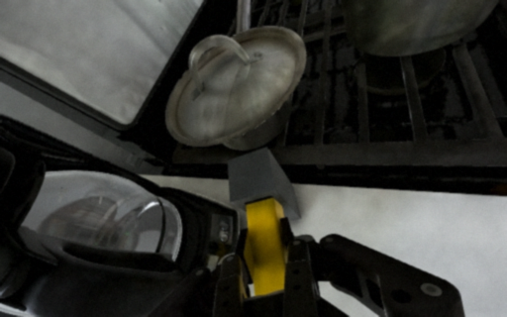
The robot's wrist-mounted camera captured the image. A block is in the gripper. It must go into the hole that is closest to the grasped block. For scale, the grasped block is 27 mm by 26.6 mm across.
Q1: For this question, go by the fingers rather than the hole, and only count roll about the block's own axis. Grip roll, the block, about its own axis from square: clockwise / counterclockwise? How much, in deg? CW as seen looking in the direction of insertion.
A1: 11 deg counterclockwise

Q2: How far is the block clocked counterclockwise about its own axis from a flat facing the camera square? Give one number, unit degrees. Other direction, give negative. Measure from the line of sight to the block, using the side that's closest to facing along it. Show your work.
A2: Across its leading end, its midline runs from (251, 208) to (278, 201)
Square to the camera, that would run from (250, 207) to (278, 203)
So it's rolled about 18° counterclockwise
Answer: 18

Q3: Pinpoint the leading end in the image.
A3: (264, 205)

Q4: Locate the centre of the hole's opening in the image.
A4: (262, 203)

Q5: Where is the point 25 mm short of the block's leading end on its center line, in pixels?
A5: (268, 233)

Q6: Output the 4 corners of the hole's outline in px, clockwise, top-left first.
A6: (243, 203), (271, 195), (280, 204), (255, 211)

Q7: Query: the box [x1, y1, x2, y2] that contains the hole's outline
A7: [243, 195, 280, 211]

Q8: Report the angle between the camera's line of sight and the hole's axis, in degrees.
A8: 70

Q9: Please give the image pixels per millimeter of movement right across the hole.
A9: 1.1

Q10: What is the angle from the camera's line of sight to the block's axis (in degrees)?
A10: 70

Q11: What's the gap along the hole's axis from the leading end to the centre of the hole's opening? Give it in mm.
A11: 2.4 mm

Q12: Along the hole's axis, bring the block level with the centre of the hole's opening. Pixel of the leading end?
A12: (264, 202)

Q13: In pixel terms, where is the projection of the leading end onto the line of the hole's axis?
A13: (263, 206)
